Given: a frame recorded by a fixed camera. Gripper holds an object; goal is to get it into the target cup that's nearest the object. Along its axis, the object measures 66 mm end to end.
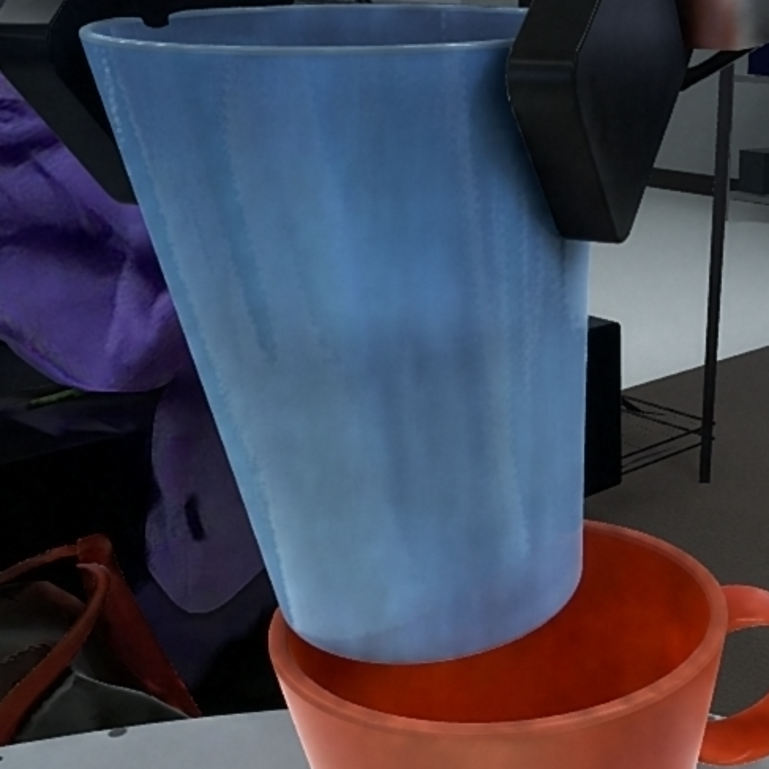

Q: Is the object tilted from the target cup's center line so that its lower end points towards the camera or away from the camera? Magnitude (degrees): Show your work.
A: If it were straight, the object would be seen about 63° from end-on
It's seen about 59° from end-on
Its top leans 63 - 59 = 4° towards the camera, so its lower end points away from the camera
Final answer: 4 deg away
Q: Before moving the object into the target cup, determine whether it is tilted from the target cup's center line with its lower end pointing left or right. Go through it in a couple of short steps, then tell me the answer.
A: Lower end at [436, 581]
50 mm back along its center line: [376, 185]
If it were straight, that would be at [400, 178]
The difference has a component of 22.8 px left
At about 9.59 px/mm, that's 22.8 / 9.59 = 2.4 mm
Its top leans asin(2.4 / 50) = 3° that way, so its lower end points right
Final answer: right
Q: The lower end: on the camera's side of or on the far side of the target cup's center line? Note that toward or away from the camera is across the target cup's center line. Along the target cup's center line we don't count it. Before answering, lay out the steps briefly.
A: Lower end at [436, 581], target cup at [506, 603]
Gap along the axis ≈ 2.9 mm
Pushed straight in, it lands at [438, 600]
Its miss has a component of 7.9 px away from the camera
Scale that way ≈ 3.56 px/mm
Offset = 7.9 / 3.56 = 2.2 mm
Final answer: far side
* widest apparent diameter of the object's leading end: 303 px
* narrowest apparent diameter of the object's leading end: 153 px
